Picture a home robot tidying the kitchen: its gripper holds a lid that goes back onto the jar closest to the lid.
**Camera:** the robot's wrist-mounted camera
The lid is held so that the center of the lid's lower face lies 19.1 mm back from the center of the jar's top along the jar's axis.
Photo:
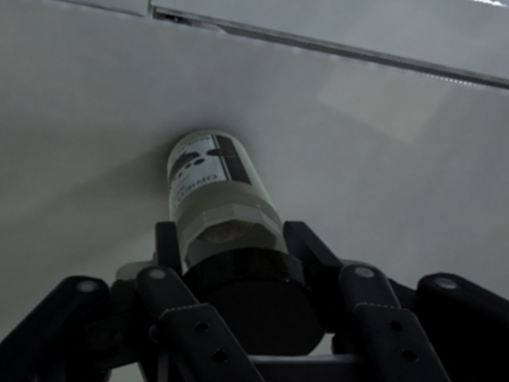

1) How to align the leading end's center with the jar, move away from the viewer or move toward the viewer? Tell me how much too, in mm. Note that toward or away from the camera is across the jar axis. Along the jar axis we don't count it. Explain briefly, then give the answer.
Leading end at (243, 299), jar at (234, 264)
Gap along the axis ≈ 19.1 mm
Pushed straight on, it lands at (233, 263)
Its miss has a component of 1.1 px toward the viewer
Scale that way ≈ 2.4 px/mm
Offset = 1.1 / 2.4 = 0.5 mm
Answer: away, 0.5 mm
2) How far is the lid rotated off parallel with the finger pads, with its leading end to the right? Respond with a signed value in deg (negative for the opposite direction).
0
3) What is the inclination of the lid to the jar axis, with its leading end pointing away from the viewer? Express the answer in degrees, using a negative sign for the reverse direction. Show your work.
Leading end at (243, 299)
10 mm back along its center line: (250, 326)
If it were straight, that would be at (250, 322)
The difference has a component of 4.9 px away from the viewer
At about 2.72 px/mm, that's 4.9 / 2.72 = 1.8 mm
Its rear end leans asin(1.8 / 10) = 10° that way, so its leading end points toward the viewer
Answer: -10
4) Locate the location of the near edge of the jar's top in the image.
(221, 217)
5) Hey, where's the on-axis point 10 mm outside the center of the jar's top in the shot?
(239, 282)
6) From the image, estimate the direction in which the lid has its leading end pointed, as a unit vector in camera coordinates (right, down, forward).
[-0.01, -0.52, 0.85]
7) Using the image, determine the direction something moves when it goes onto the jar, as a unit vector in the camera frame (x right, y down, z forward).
[0.01, -0.36, 0.93]
